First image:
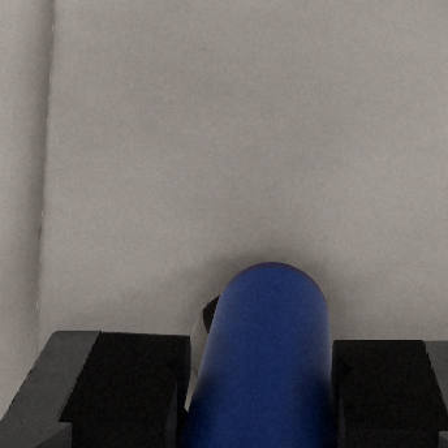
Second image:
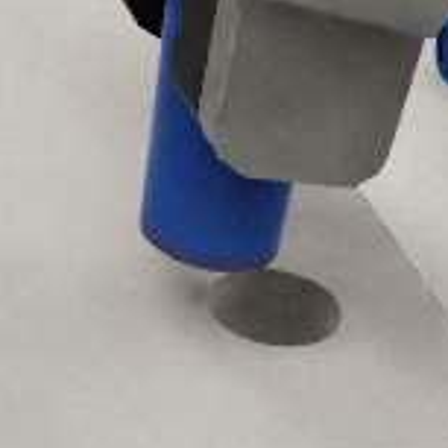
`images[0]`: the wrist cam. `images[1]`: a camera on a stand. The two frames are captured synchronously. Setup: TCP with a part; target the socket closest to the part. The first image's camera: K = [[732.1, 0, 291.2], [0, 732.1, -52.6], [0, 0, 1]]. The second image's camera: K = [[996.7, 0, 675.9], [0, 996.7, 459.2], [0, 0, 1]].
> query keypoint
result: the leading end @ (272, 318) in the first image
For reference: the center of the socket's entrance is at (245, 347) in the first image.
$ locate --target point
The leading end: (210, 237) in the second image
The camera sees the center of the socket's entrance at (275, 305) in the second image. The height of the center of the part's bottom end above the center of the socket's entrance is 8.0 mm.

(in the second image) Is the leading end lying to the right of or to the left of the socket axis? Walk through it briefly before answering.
Leading end at (210, 237), socket at (275, 305)
Gap along the axis ≈ 8.0 mm
Pushed straight in, it lands at (206, 289)
Its miss has a component of 70.7 px left
Scale that way ≈ 8.32 px/mm
Offset = 70.7 / 8.32 = 8.5 mm
=> left
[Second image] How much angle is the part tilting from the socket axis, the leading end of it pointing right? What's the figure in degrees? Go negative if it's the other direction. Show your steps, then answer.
Leading end at (210, 237)
10 mm back along its center line: (221, 167)
If it were straight, that would be at (216, 167)
The difference has a component of 5.5 px right
At about 9.31 px/mm, that's 5.5 / 9.31 = 0.6 mm
Its rear end leans asin(0.6 / 10) = 3° that way, so its leading end points left
=> -3
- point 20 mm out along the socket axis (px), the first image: (231, 420)
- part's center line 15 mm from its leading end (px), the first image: (266, 377)
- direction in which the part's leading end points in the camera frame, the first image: [0.02, 0.03, 1.00]
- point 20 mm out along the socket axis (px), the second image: (293, 172)
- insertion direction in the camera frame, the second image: [-0.35, 0.71, 0.61]
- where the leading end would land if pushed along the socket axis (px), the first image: (274, 296)
